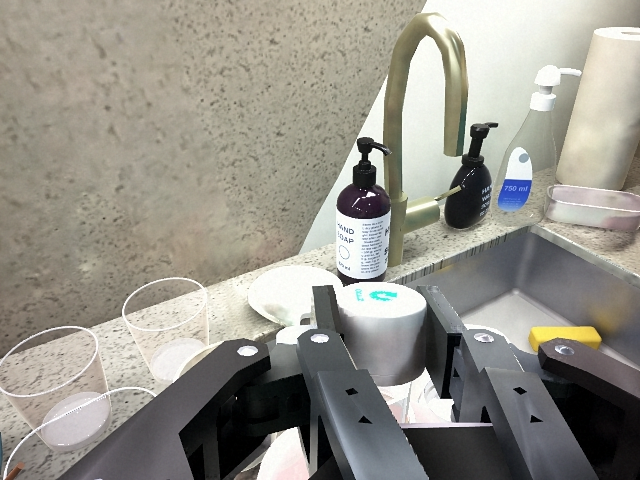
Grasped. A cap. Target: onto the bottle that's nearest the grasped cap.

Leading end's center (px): [376, 360]
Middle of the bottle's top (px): [374, 376]
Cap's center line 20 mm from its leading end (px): [380, 306]
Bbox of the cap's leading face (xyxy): [328, 338, 425, 387]
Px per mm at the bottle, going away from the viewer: 2.2
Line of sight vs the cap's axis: 60°
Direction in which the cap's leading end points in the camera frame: [-0.03, 0.96, 0.27]
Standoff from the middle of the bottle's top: 8.5 mm
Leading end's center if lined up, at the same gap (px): [375, 359]
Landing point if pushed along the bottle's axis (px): [375, 377]
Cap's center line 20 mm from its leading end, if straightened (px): [379, 316]
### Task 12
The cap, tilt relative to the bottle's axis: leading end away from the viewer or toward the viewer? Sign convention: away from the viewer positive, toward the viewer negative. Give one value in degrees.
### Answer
-17
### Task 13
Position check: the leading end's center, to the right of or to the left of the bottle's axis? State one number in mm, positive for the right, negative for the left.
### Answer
0.4
